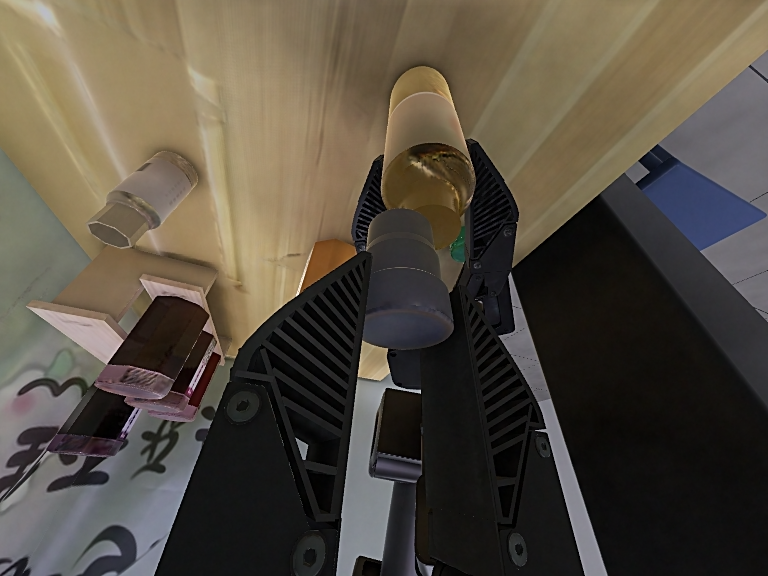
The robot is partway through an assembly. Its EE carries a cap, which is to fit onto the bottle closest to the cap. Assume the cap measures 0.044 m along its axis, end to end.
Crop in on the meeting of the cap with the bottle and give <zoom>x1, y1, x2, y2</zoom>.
<zoom>340, 160, 520, 340</zoom>
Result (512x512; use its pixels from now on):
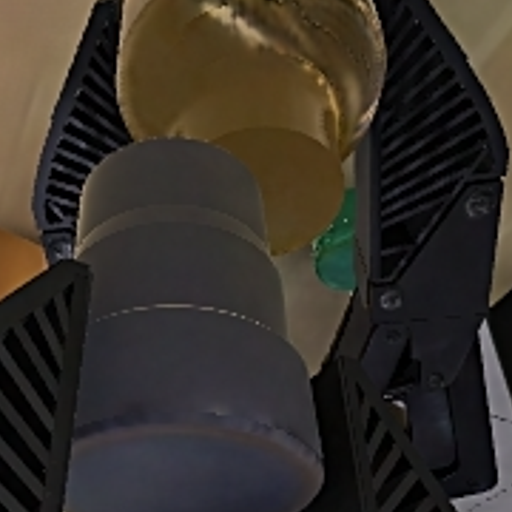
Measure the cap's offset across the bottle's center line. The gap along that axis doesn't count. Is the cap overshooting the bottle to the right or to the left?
left
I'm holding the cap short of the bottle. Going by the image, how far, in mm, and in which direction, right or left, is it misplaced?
12.7 mm, left
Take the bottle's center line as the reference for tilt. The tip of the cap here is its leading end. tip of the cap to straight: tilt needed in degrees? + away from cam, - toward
+4°
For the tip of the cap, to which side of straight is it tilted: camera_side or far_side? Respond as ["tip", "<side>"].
["tip", "camera_side"]
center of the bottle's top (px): [257, 198]
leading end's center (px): [170, 209]
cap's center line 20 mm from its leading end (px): [170, 318]
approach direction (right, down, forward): [0.06, -0.79, 0.60]
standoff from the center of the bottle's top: 2.7 mm
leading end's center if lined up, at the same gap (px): [258, 210]
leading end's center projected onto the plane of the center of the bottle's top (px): [171, 196]
